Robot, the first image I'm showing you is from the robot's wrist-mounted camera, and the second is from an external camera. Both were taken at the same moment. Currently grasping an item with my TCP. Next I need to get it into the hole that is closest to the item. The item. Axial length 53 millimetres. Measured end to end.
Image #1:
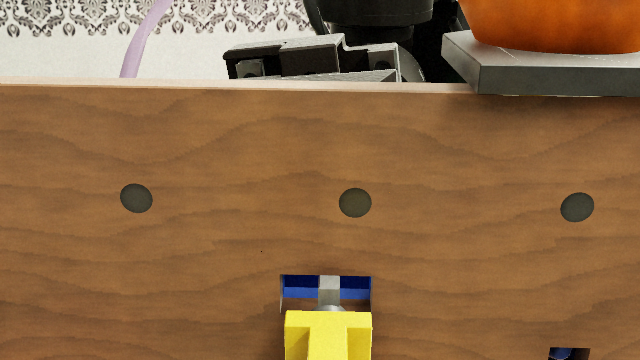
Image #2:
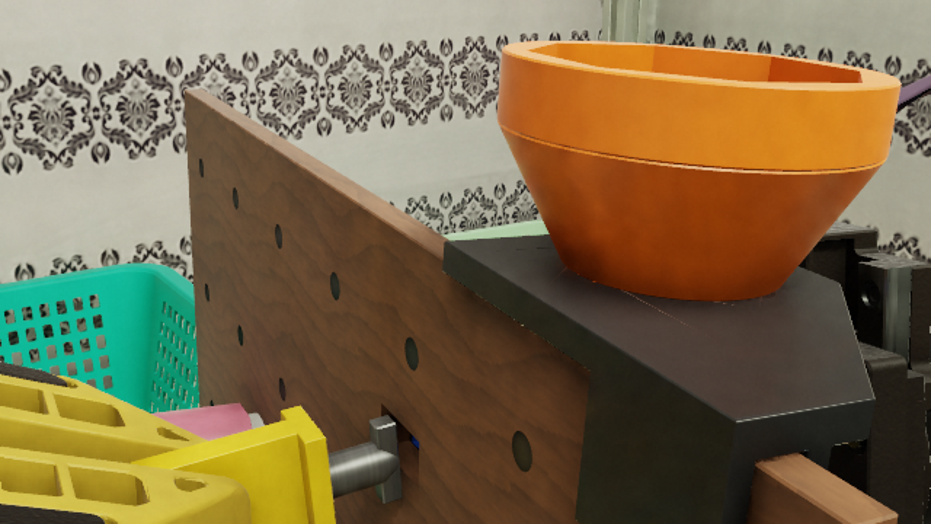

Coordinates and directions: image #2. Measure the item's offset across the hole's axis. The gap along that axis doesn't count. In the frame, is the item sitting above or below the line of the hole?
Below
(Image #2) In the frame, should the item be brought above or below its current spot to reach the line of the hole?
Above
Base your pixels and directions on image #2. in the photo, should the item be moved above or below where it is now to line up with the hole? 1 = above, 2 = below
1
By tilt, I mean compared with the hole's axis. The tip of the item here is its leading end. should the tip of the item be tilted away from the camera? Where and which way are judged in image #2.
yes
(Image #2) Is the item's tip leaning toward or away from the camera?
It's leaning toward the camera.
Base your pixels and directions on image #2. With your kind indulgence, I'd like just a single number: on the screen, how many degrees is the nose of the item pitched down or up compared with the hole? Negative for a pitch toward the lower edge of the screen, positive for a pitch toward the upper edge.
+5°
